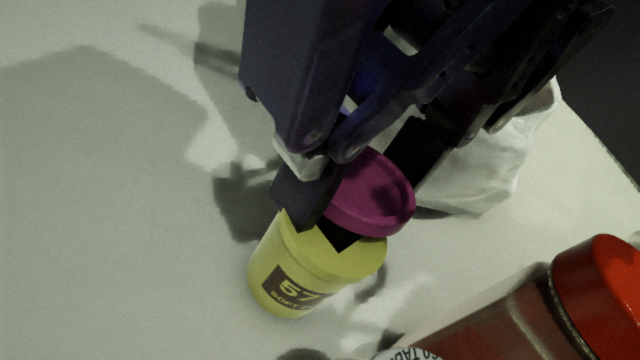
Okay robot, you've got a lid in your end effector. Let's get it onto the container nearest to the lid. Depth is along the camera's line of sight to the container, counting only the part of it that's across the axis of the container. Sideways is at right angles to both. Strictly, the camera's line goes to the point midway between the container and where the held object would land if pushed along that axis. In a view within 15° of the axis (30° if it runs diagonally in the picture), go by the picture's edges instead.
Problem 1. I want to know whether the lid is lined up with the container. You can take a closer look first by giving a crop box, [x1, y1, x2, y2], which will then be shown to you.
[250, 80, 500, 330]
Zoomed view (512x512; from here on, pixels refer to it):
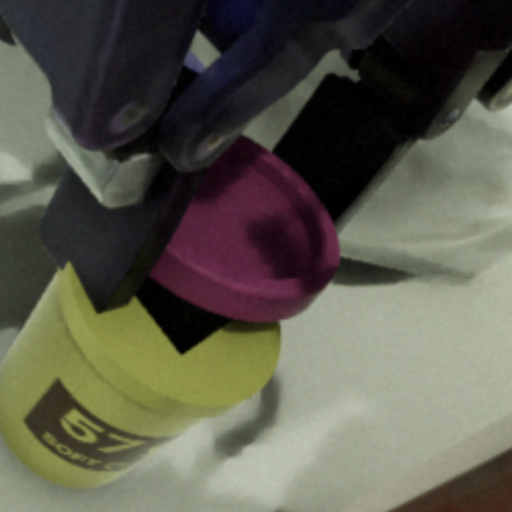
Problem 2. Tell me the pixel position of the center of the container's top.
(180, 292)
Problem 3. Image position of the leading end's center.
(211, 220)
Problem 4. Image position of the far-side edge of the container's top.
(230, 236)
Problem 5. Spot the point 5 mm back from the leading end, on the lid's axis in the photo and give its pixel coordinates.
(223, 202)
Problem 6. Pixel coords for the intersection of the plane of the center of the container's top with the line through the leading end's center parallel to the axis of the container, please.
(198, 235)
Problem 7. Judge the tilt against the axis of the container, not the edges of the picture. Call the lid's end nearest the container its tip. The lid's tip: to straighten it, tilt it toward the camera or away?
Away, by 4°.
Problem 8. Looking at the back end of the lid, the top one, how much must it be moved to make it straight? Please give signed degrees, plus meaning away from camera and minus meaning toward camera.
-4°
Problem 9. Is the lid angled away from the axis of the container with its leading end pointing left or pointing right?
Right
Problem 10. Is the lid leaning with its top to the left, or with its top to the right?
Top to the left
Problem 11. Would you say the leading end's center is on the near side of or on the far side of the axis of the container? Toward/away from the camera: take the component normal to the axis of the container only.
Far side
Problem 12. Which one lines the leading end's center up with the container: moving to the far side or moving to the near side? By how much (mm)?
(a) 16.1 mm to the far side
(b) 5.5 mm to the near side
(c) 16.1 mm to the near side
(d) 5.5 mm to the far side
c
